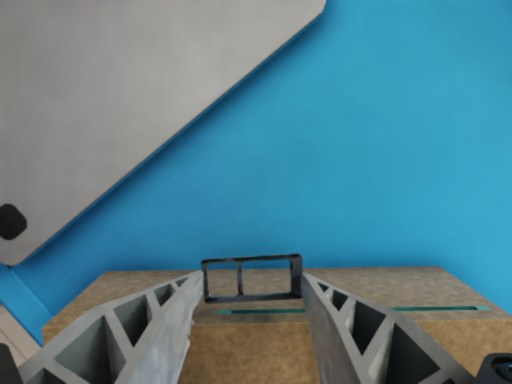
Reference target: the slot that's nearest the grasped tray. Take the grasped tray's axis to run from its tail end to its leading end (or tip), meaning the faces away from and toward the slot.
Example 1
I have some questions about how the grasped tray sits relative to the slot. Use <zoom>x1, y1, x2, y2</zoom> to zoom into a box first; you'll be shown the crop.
<zoom>90, 124, 350, 384</zoom>
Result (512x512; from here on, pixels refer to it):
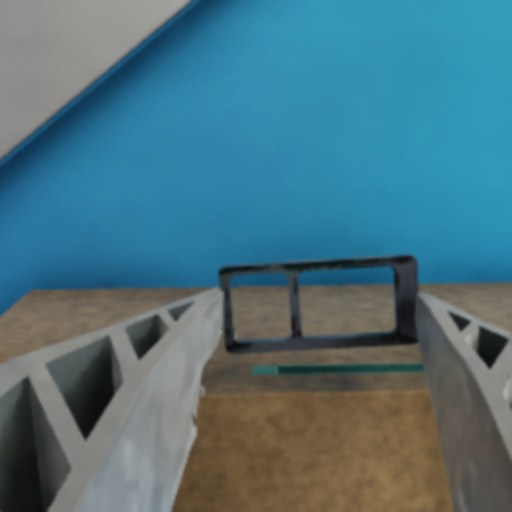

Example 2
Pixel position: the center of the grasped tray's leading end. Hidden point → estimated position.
(323, 347)

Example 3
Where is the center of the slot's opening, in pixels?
(373, 368)

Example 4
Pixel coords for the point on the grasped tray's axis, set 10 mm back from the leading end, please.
(322, 285)

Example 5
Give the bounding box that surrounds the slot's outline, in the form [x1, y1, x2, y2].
[275, 363, 471, 373]

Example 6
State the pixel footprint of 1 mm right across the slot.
6.0

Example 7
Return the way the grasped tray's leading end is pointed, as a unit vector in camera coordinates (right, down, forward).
[0.01, 0.99, 0.12]

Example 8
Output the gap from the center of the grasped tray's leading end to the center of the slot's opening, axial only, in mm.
6.5 mm

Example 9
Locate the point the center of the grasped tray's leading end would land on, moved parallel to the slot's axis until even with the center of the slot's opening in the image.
(324, 386)

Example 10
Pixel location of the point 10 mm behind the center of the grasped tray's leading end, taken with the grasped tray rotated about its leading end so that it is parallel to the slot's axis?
(322, 286)

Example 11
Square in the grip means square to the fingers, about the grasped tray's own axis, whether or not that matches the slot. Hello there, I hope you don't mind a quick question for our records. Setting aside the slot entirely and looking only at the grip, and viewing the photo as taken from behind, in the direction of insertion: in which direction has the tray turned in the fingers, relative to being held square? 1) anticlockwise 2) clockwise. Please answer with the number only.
1

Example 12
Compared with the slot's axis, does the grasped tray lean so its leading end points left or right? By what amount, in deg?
0°

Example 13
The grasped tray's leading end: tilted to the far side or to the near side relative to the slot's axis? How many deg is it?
near side, 1°

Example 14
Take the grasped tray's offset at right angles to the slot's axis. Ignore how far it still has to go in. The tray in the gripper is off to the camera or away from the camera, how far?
To the camera, 6.5 mm.

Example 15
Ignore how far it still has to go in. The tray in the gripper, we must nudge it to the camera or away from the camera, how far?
Away from the camera, 6.5 mm.
